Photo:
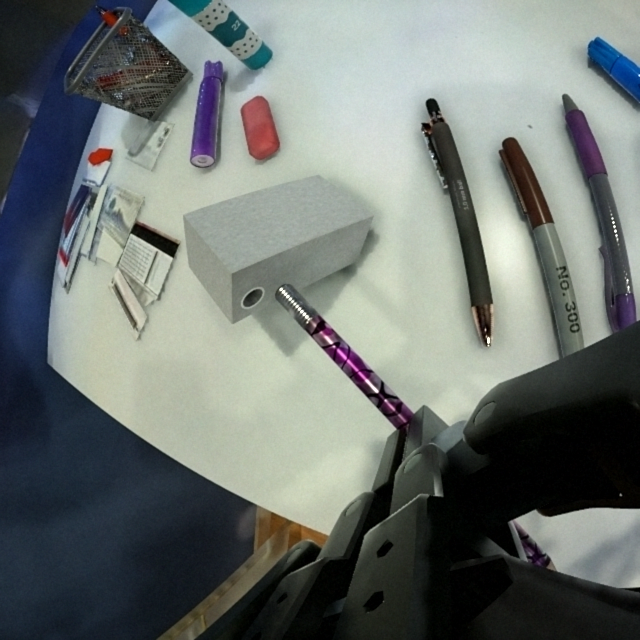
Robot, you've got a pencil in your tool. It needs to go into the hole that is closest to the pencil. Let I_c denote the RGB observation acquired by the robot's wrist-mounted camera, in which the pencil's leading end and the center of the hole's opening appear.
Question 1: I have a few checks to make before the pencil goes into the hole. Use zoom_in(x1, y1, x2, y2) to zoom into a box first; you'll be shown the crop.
zoom_in(230, 220, 340, 330)
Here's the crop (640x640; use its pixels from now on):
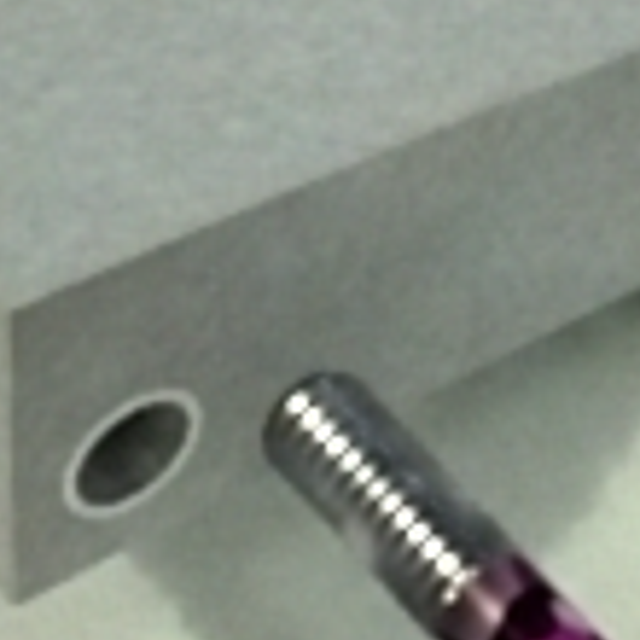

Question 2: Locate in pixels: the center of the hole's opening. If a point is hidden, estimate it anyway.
(133, 454)

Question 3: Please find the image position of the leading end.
(304, 410)

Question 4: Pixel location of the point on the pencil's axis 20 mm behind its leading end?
(495, 615)

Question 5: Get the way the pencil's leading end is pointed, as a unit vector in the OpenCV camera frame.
[-0.64, -0.68, 0.35]

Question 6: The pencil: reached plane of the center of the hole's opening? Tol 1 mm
no

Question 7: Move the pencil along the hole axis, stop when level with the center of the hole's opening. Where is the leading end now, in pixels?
(233, 333)

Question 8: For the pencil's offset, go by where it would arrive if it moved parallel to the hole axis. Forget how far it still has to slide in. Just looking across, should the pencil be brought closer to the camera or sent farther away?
farther away

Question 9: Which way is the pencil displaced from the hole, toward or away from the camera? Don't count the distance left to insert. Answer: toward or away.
toward

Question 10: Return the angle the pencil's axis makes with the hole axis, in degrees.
0°
